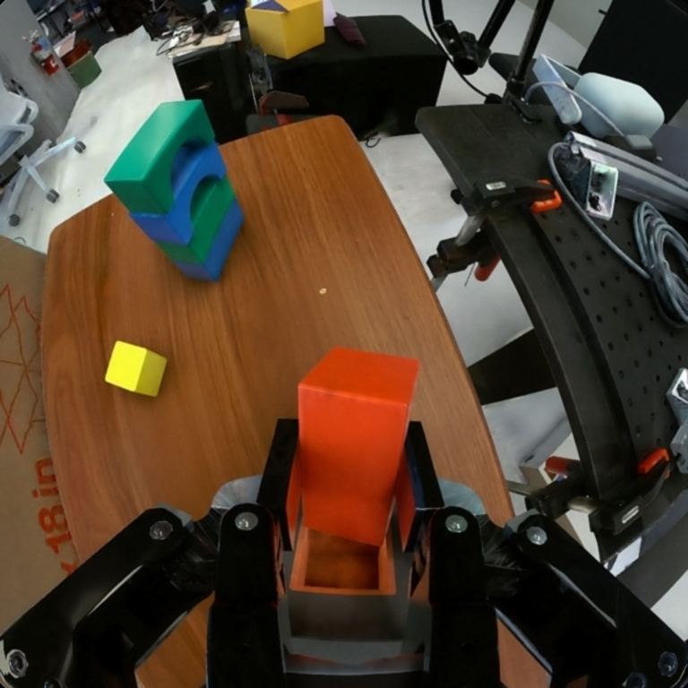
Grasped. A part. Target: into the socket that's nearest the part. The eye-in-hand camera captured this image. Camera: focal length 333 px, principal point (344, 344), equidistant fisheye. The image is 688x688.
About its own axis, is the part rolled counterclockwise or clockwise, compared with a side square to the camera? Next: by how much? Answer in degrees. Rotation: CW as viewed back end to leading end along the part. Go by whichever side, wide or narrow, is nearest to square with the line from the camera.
12 degrees clockwise
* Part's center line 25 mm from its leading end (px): (357, 462)
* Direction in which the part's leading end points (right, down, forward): [-0.04, 0.93, 0.36]
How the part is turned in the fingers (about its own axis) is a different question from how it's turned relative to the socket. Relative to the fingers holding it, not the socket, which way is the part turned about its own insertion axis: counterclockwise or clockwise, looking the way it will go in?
Clockwise
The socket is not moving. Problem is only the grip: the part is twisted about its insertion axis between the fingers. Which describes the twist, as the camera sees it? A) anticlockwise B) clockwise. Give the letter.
B
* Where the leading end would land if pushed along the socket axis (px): (351, 526)
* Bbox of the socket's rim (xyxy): [296, 519, 388, 589]
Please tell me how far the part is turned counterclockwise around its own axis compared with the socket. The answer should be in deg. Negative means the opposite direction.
-15
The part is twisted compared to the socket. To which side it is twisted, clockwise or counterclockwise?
Clockwise
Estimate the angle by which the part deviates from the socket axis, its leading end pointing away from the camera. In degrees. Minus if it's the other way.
1
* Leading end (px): (353, 509)
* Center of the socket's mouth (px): (344, 553)
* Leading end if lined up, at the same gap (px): (345, 537)
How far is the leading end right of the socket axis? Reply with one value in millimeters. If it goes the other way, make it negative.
2
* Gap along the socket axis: 10 mm
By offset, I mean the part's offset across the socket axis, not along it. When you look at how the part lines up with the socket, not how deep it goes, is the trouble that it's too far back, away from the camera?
Yes
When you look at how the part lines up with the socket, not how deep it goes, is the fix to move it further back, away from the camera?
No
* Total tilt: 1 degree
